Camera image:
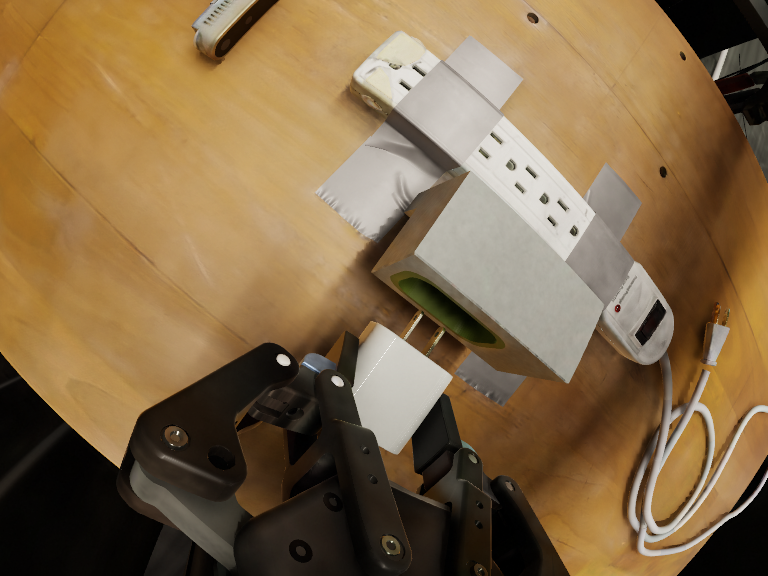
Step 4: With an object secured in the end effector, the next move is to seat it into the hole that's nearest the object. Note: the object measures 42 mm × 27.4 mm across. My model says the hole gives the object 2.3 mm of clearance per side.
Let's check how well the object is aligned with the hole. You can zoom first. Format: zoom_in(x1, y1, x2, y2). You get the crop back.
zoom_in(280, 210, 510, 440)
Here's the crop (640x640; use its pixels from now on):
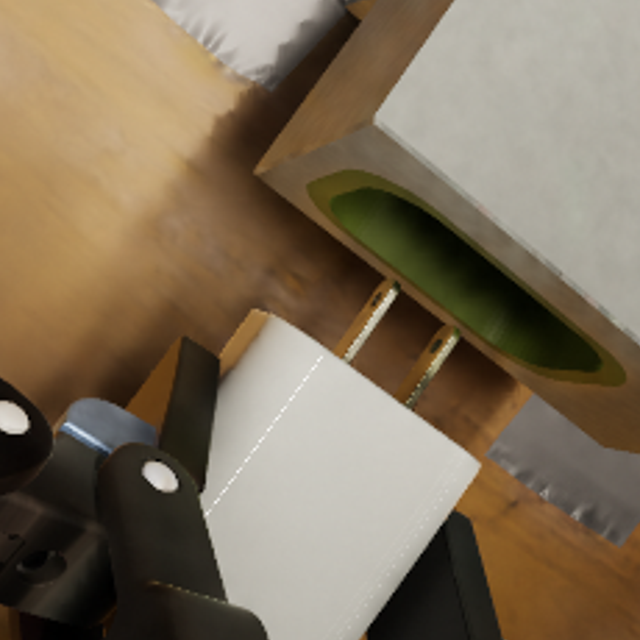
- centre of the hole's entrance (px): (464, 285)
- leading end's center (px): (424, 303)
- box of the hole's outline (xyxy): [329, 187, 601, 371]
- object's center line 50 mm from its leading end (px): (242, 562)
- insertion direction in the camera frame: [0.56, -0.79, 0.24]
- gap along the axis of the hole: 3.6 mm
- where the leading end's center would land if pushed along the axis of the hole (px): (436, 285)

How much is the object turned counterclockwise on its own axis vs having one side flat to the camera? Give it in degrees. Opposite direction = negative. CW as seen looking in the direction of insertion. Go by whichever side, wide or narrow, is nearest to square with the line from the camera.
-20

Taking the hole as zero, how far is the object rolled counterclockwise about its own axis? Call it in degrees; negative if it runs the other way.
0

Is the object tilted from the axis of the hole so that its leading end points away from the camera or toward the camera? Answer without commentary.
toward

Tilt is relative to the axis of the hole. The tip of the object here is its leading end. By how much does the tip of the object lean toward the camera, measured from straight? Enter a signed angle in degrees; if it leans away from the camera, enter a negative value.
5°

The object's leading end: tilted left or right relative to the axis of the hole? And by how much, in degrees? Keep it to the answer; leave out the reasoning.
right, 2°

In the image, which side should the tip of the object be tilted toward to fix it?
Left

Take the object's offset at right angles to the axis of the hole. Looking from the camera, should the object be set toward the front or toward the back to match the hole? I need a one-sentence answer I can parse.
It should be set toward the front.
